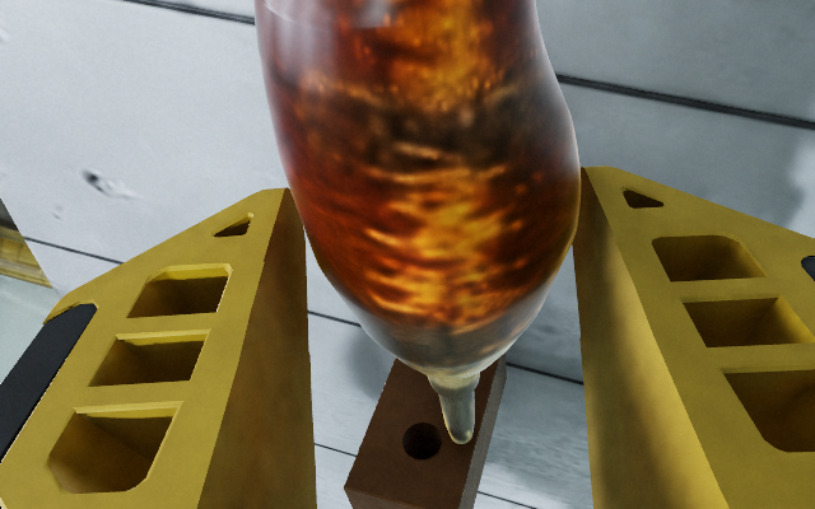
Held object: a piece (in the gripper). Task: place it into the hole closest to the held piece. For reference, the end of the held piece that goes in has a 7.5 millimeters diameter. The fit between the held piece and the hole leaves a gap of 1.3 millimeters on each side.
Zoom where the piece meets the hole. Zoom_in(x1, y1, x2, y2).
zoom_in(300, 309, 500, 509)
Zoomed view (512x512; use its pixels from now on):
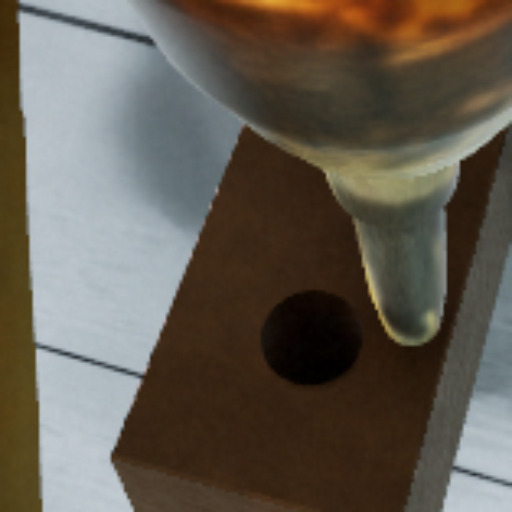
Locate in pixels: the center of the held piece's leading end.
[412, 321]
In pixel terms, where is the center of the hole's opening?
[311, 336]
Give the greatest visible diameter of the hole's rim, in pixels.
103 px
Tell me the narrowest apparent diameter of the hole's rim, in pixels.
93 px
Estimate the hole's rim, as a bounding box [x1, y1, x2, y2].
[260, 290, 362, 385]
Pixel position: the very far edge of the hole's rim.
[304, 291]
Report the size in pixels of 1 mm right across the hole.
10.2
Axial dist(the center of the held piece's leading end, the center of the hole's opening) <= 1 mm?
Yes
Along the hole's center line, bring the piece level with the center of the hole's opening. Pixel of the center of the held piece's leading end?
[413, 325]
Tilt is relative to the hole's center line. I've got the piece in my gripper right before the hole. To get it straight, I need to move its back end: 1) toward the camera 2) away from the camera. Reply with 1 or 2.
2
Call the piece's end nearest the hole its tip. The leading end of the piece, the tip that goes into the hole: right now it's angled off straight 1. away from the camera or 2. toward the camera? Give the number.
1
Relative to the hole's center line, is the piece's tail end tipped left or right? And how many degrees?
Left, 1°
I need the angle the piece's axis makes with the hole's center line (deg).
4°
